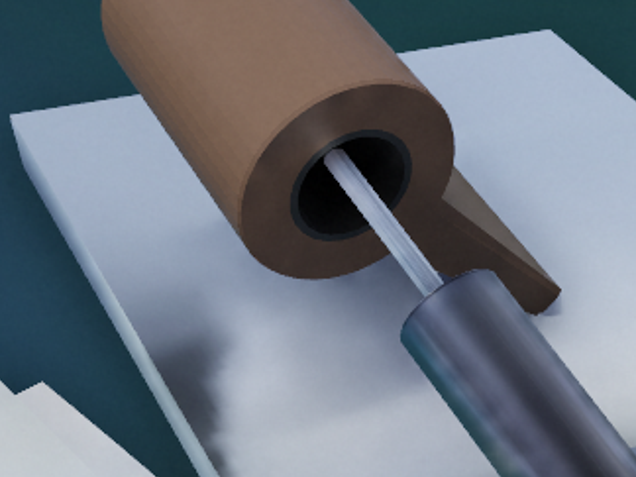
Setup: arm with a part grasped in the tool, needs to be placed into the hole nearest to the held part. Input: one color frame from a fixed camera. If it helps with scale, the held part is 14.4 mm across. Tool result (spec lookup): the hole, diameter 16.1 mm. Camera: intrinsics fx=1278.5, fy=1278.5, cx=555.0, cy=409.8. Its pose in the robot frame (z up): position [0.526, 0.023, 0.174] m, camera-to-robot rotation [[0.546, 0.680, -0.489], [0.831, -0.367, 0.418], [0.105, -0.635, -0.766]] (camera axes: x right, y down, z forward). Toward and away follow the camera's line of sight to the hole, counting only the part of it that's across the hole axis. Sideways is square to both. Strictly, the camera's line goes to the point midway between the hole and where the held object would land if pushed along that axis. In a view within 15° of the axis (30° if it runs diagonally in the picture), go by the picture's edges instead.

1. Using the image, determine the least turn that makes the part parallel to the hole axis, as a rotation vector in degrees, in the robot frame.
[0, -13, -6]

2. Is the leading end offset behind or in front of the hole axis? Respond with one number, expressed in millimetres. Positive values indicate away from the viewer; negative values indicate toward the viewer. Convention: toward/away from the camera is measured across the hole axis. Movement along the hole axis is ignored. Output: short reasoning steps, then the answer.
Leading end at [332, 154], hole at [352, 186]
Gap along the axis ≈ 0.7 mm
Pushed straight in, it lands at [329, 151]
Its miss has a component of 41.8 px toward the viewer
Scale that way ≈ 5.32 px/mm
Offset = 41.8 / 5.32 = 7.9 mm
So: -7.9

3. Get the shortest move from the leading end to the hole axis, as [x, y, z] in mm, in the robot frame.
[0.0, 3.1, -7.2]

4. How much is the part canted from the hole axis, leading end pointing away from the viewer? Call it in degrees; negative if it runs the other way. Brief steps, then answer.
Leading end at [332, 154]
50 mm back along its center line: [558, 452]
If it were straight, that would be at [539, 416]
The difference has a component of 51.3 px away from the viewer
At about 4.14 px/mm, that's 51.3 / 4.14 = 12.4 mm
Its rear end leans asin(12.4 / 50) = 14° that way, so its leading end points toward the viewer
So: -14

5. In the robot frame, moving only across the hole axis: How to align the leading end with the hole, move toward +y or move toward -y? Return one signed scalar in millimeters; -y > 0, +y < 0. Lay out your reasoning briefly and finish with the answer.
Move to the right ≈ -0.6 mm, along [0.00, 0.89, 0.46]
Move away from the viewer ≈ 7.9 mm, along [0.00, 0.46, -0.89]
y: -0.6 × 0.89 + 7.9 × 0.46 = 3.1 mm
So: -3.1

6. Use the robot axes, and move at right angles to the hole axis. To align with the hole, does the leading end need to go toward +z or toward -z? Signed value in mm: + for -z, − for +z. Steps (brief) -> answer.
Move to the right ≈ -0.6 mm, along [0.00, 0.89, 0.46]
Move away from the viewer ≈ 7.9 mm, along [0.00, 0.46, -0.89]
z: -0.6 × 0.46 + 7.9 × -0.89 = -7.3 mm
So: 7.3
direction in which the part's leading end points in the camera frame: [-0.59, -0.77, 0.26]
